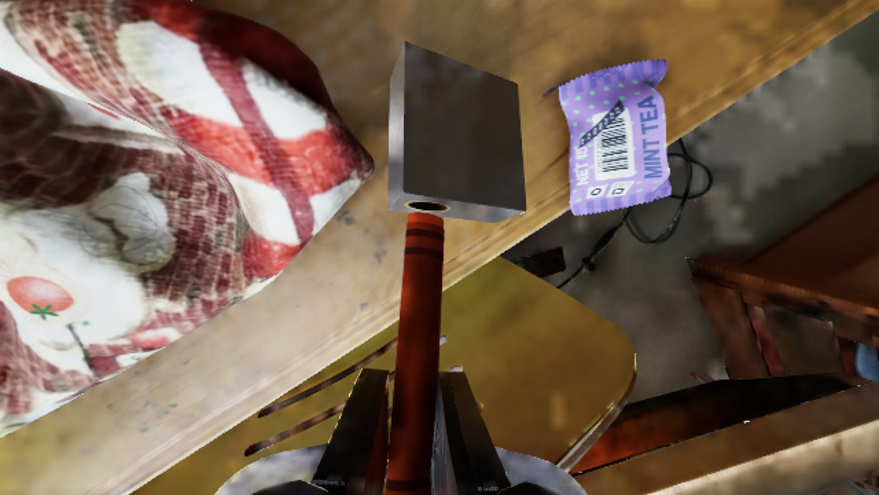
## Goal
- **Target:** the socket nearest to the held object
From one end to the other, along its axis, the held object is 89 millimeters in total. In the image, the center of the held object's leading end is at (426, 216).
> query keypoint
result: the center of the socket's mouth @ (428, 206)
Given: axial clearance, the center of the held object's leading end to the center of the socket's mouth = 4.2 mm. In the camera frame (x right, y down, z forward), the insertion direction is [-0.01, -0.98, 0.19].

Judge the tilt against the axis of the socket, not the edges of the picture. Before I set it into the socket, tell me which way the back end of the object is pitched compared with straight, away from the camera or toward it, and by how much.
Toward the camera by 5°

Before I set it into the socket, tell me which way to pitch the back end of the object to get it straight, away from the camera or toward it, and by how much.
Away from the camera by 5°

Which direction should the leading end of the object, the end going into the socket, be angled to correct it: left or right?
left

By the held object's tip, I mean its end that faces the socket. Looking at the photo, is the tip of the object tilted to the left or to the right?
To the right.

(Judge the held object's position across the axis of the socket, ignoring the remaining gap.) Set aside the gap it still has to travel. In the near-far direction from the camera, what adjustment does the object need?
Move it farther from the camera.

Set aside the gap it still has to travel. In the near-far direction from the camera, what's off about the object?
It's too near the camera.
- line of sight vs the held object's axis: 68°
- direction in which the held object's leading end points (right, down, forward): [0.04, -0.96, 0.27]
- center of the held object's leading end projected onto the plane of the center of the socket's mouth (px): (426, 203)
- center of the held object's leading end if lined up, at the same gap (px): (428, 219)
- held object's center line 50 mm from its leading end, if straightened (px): (427, 399)
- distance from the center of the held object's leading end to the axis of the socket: 3.1 mm
